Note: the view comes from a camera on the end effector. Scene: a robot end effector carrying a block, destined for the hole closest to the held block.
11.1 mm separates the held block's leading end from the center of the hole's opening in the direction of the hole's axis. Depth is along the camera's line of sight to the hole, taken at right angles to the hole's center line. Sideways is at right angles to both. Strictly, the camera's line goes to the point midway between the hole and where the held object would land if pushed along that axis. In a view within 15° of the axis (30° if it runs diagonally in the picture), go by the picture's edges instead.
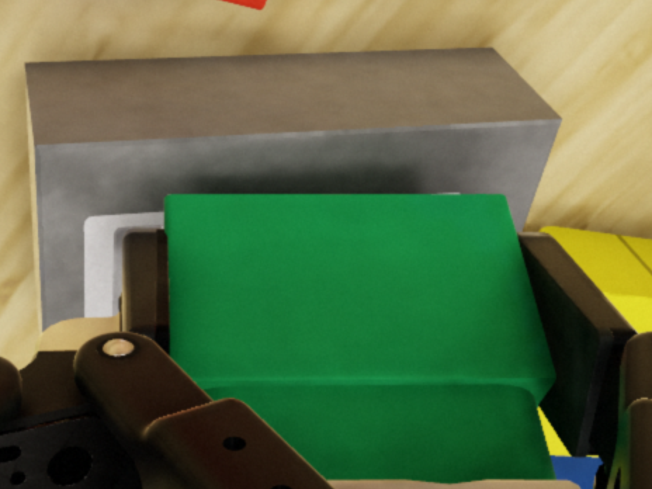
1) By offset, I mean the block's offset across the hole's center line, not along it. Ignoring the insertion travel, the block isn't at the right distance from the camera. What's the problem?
It's too close to the camera.

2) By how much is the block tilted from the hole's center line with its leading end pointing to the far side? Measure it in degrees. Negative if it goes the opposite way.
-11

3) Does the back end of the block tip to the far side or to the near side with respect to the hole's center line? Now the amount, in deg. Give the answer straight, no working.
Far side, 11 degrees

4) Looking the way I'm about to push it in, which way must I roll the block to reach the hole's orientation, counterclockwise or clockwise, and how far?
Clockwise, 4°.

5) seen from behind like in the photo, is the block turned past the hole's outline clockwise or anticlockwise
anticlockwise

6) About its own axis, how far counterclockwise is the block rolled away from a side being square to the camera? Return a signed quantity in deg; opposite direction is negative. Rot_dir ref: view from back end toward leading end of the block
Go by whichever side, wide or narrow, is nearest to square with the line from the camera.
-13
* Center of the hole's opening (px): [269, 283]
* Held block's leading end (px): [324, 243]
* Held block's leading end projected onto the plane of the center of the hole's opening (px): [308, 210]
